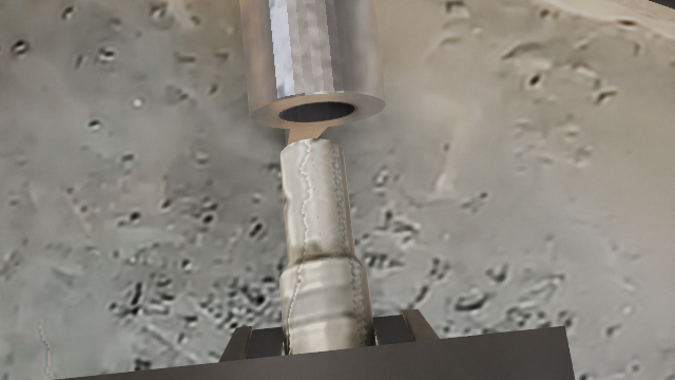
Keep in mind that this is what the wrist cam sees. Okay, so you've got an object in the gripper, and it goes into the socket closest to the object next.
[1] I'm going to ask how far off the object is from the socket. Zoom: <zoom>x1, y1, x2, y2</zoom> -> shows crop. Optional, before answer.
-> <zoom>100, 40, 440, 380</zoom>
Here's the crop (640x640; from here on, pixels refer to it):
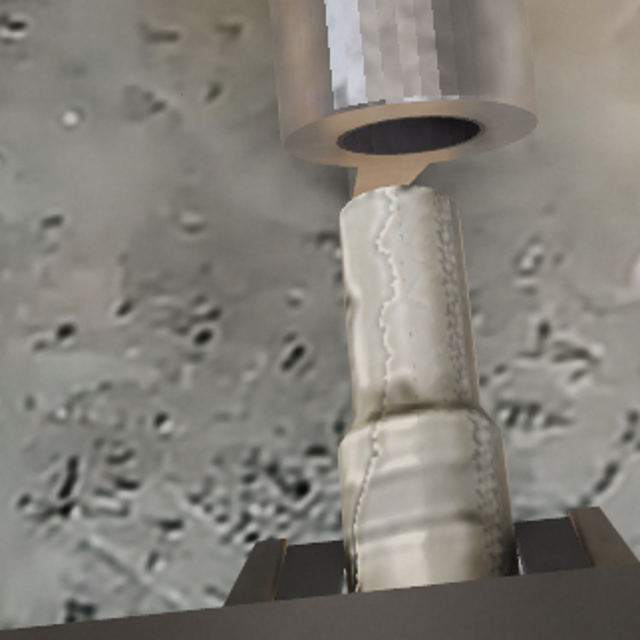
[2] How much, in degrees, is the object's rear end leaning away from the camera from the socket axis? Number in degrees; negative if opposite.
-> -15
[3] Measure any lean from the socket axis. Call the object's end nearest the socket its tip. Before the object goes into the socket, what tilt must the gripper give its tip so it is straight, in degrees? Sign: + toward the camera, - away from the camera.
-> +15°
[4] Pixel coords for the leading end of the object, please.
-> (398, 211)
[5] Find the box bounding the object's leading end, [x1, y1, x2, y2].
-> [338, 183, 458, 237]
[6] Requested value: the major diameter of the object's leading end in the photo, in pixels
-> 121
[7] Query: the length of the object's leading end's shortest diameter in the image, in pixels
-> 54
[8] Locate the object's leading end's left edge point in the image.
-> (338, 217)
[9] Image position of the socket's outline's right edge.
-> (480, 129)
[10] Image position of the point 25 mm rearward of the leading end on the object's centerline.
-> (413, 368)
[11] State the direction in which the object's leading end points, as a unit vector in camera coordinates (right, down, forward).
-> [-0.10, -0.91, 0.39]
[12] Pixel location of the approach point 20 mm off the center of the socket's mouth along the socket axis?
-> (424, 266)
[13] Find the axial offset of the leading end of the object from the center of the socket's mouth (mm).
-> 11
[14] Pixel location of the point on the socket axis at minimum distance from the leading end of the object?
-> (418, 209)
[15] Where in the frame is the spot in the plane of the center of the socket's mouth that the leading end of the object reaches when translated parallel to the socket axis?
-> (391, 138)
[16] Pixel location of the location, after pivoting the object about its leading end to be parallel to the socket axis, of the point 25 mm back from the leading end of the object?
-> (414, 378)
